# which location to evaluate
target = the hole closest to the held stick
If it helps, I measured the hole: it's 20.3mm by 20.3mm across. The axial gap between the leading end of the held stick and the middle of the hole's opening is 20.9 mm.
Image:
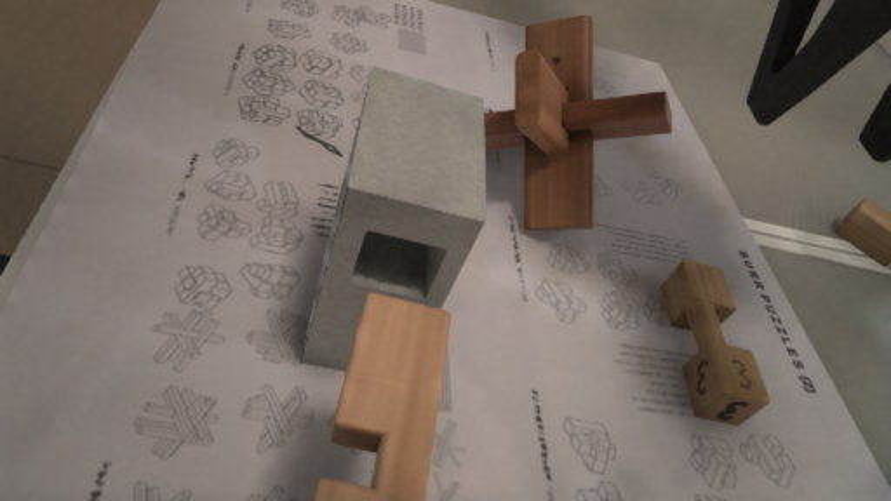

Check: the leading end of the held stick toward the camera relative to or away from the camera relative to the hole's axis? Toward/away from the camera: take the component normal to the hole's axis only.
toward
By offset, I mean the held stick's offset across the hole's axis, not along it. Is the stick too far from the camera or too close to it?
Too close to the camera, by 4.4 mm.
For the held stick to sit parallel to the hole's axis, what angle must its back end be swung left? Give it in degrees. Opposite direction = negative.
-5
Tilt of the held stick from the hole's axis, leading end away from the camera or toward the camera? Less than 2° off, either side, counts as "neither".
neither
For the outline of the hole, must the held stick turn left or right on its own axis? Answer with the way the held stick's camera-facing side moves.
right
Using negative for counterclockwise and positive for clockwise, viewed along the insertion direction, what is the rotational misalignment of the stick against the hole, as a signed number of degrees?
-4°
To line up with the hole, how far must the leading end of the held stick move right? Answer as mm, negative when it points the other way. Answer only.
-2.6
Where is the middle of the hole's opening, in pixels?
(397, 266)
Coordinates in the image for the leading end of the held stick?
(402, 324)
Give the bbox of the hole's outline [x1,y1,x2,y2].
[349, 229, 448, 299]
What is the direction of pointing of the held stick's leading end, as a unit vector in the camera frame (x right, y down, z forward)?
[0.12, -0.72, 0.68]
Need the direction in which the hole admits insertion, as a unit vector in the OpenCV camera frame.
[0.03, -0.72, 0.69]
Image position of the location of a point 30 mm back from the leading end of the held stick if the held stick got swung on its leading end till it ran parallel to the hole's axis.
(390, 451)
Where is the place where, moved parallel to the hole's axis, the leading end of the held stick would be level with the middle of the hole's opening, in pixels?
(409, 255)
